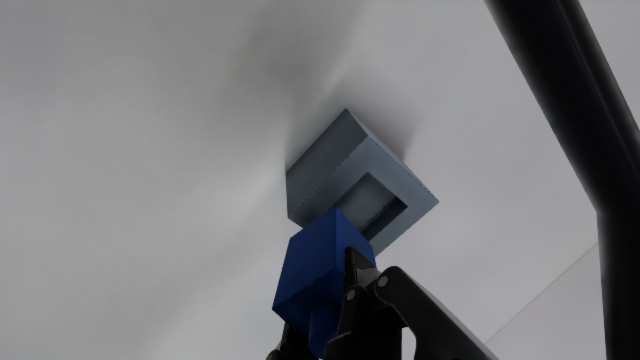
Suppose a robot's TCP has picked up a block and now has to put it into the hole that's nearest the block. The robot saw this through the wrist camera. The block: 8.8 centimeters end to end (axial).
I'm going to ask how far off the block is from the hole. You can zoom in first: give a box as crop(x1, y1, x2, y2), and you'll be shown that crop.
crop(160, 60, 460, 360)
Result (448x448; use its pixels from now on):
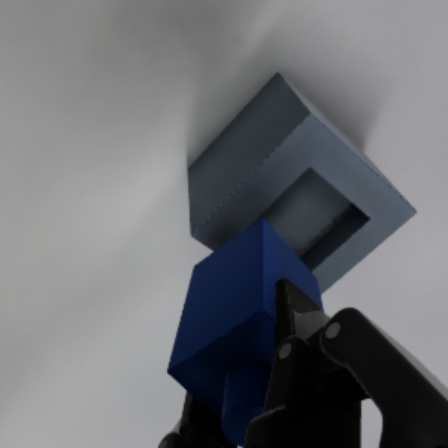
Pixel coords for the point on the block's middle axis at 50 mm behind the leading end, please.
[254, 342]
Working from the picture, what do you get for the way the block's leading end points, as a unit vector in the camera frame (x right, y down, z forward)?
[0.05, -0.36, 0.93]
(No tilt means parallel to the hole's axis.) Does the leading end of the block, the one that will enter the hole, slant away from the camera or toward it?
away
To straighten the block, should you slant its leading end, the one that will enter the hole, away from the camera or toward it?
toward
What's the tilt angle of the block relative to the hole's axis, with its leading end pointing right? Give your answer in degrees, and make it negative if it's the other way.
7.2
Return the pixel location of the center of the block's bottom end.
[255, 272]
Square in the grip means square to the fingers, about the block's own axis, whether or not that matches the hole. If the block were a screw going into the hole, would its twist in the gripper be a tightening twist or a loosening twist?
It would be a tightening twist of 7.9 degrees.
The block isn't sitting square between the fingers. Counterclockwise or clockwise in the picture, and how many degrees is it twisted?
Clockwise, 7.9°
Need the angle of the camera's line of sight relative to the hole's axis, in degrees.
37.1 deg
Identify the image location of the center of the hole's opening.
[307, 225]
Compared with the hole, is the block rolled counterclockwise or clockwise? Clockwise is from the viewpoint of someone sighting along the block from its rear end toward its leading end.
clockwise
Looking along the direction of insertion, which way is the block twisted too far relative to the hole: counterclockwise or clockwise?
clockwise
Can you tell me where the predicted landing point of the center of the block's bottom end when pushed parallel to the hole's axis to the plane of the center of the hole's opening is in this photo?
[248, 244]
